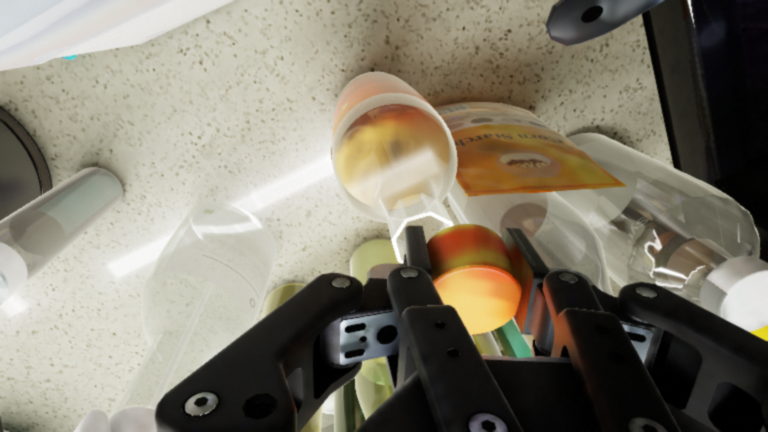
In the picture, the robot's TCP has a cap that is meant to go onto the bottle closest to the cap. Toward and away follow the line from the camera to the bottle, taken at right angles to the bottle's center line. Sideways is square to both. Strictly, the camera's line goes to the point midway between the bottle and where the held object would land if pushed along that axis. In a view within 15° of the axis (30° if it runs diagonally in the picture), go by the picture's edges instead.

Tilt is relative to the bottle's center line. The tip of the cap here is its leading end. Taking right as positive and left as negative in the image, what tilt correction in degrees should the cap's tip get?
-10°
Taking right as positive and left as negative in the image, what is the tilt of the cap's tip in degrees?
10°
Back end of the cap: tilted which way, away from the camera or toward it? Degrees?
Away from the camera, 8°
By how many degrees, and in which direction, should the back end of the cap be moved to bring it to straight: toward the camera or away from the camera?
8°, toward the camera
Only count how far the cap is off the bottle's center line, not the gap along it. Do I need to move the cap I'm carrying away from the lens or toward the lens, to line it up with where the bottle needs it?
I need to move it toward the lens.
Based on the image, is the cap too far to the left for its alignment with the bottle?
No
